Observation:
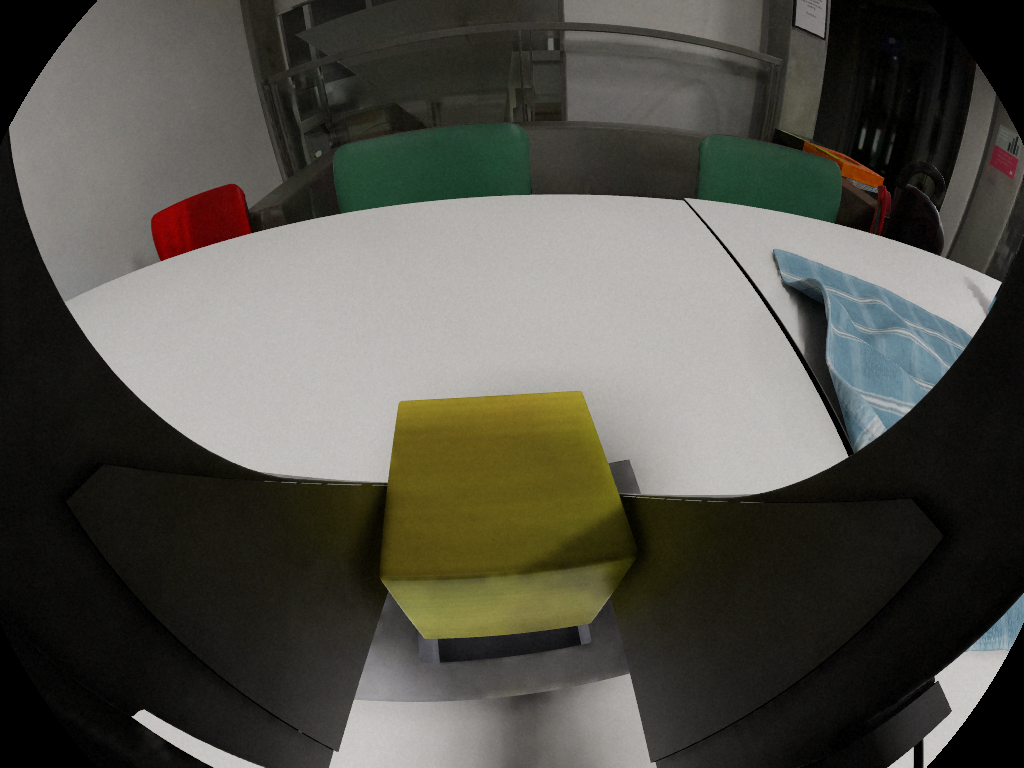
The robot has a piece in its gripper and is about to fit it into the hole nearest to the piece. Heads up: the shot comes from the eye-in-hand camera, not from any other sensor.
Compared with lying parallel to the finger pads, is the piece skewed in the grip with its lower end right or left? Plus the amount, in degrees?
2° right
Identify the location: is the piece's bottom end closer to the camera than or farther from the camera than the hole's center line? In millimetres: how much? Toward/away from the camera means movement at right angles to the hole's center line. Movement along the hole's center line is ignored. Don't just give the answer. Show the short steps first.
Lower end at (500, 561), hole at (494, 578)
Gap along the axis ≈ 8.9 mm
Pushed straight in, it lands at (502, 569)
Its miss has a component of 6.7 px farther from the camera
Scale that way ≈ 2.74 px/mm
Offset = 6.7 / 2.74 = 2.4 mm
So: 2.4 mm farther
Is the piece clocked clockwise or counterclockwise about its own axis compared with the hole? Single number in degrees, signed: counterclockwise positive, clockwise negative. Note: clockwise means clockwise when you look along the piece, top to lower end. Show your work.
Across its lower end, its midline runs from (423, 566) to (576, 553)
Matched to the hole, that would run from (423, 567) to (575, 552)
So it's rolled about 1° clockwise
So: -1
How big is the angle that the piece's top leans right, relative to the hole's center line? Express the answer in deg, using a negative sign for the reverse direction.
7
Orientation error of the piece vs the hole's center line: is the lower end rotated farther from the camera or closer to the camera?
Closer
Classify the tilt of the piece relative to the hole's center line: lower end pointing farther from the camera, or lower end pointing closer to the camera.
Closer
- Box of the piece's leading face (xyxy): [423, 493, 592, 639]
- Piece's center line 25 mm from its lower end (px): (500, 524)
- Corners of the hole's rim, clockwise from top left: (413, 515), (560, 496), (591, 642), (419, 663)
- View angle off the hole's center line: 15°
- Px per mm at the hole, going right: 2.9
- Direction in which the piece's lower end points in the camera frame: [-0.02, 0.77, 0.64]
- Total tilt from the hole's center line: 9°
